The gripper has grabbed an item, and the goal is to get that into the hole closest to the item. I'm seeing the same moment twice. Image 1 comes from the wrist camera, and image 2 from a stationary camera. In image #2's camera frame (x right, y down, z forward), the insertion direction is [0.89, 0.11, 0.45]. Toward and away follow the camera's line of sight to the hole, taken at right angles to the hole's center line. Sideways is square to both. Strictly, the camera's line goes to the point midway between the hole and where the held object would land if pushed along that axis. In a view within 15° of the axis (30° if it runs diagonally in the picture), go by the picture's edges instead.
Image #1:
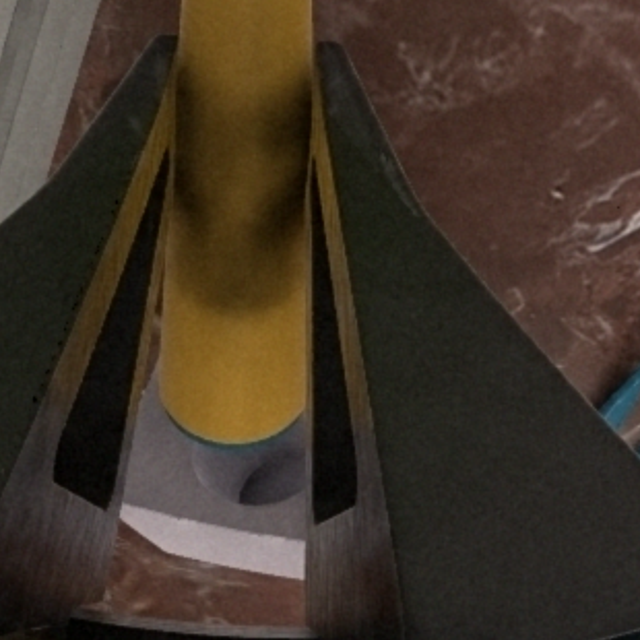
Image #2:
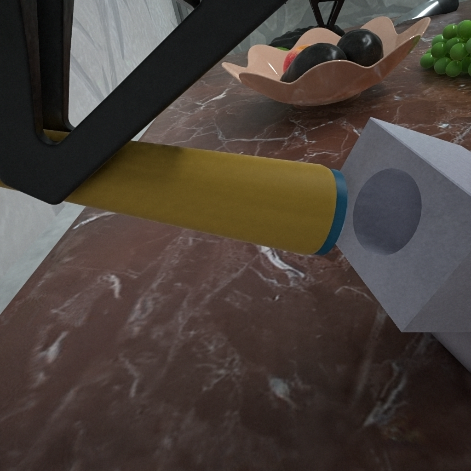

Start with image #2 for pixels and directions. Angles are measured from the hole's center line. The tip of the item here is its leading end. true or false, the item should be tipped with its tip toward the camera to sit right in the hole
false
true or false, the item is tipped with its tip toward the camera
true
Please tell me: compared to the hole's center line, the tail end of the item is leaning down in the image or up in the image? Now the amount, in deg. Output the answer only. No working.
0°
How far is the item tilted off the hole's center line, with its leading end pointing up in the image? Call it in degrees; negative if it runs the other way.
0
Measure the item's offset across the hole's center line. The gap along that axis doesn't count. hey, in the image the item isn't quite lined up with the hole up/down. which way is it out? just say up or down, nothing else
down
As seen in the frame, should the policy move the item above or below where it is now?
Above
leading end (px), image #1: (233, 397)
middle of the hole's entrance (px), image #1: (260, 448)
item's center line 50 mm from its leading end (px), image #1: (239, 246)
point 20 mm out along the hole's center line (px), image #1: (235, 414)
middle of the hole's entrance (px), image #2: (384, 212)
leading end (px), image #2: (329, 213)
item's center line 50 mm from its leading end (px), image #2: (164, 184)
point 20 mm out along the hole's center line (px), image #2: (336, 203)
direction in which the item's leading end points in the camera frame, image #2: [0.97, 0.15, 0.20]
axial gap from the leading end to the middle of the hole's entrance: 21.5 mm
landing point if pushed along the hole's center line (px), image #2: (380, 221)
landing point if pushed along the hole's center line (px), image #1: (259, 435)
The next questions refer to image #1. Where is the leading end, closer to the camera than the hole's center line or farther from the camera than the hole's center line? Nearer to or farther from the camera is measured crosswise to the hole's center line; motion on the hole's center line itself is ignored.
farther
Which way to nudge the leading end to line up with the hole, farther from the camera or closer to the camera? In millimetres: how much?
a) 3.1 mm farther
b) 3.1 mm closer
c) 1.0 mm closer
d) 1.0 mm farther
b
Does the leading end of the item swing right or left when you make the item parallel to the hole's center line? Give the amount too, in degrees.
right, 15°
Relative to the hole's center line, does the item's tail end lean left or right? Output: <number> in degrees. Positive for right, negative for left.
15
